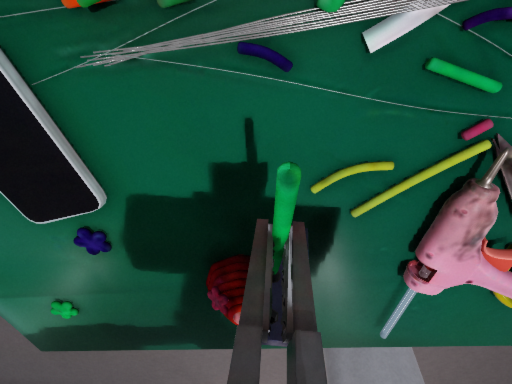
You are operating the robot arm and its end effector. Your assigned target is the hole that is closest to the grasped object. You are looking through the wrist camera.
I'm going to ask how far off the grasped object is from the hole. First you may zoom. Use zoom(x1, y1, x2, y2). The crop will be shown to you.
zoom(230, 240, 330, 340)
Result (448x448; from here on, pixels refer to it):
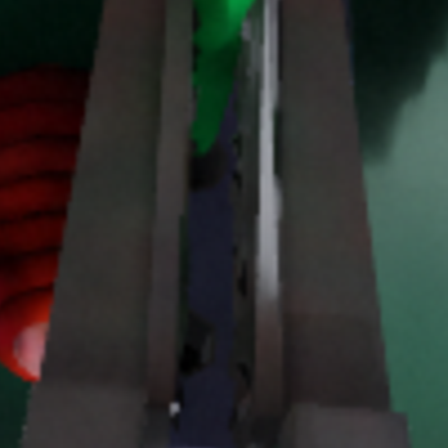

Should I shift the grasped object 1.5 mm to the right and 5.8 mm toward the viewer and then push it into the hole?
Not yet. That move goes the wrong way. Swing the grasped object's rear end 2° away from the viewer, pivoting on its leading end. Move the grasped object 1.5 mm to the right and 5.8 mm away from the viewer. Then push it straight in.
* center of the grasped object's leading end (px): (188, 134)
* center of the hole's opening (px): (194, 160)
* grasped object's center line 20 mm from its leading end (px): (197, 83)
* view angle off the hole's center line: 16°
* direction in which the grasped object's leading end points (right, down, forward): [0.00, 0.51, 0.86]
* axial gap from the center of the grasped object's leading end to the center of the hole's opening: 29.3 mm
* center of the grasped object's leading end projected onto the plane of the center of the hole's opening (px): (175, 199)
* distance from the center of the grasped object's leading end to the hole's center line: 6.0 mm
